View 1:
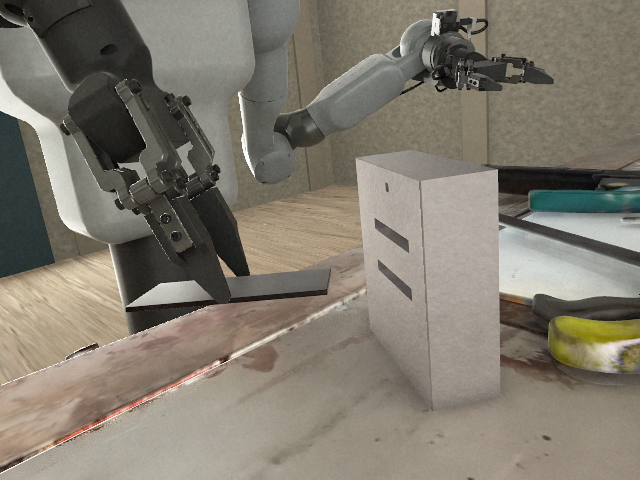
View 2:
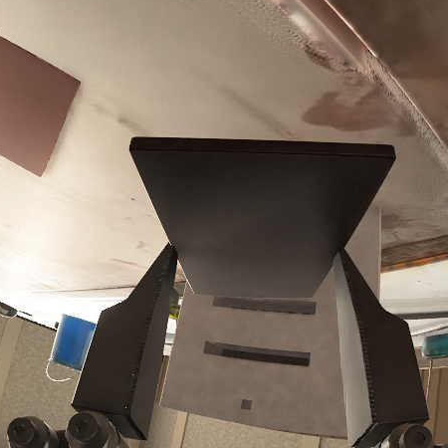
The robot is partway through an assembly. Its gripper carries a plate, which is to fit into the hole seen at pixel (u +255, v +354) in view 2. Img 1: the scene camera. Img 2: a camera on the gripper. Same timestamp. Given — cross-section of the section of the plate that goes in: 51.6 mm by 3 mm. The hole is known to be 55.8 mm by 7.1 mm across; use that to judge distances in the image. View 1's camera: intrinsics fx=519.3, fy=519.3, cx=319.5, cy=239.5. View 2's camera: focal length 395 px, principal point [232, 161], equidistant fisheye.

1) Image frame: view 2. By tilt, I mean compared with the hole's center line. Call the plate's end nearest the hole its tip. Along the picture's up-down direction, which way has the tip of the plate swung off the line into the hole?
Upward
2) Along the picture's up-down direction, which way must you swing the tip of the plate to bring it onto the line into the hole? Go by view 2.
Downward
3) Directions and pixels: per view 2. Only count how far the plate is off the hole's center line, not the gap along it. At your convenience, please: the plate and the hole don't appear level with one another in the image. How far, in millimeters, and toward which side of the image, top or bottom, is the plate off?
Toward the top, 21.6 mm
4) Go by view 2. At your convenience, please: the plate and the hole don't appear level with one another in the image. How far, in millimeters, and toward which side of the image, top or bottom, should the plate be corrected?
Toward the bottom, 21.6 mm
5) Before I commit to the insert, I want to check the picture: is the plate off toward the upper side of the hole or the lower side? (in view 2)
It's off toward the upper side in the picture.
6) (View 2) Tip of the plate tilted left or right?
Left
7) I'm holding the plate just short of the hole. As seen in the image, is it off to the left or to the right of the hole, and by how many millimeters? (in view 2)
To the right, 8.6 mm
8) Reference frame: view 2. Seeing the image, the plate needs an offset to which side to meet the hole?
The left
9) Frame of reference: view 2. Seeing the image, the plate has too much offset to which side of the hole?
The right
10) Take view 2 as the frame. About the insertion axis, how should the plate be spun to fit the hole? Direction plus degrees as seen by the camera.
CW 7°
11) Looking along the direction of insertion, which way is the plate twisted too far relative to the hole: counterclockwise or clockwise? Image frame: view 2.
counterclockwise
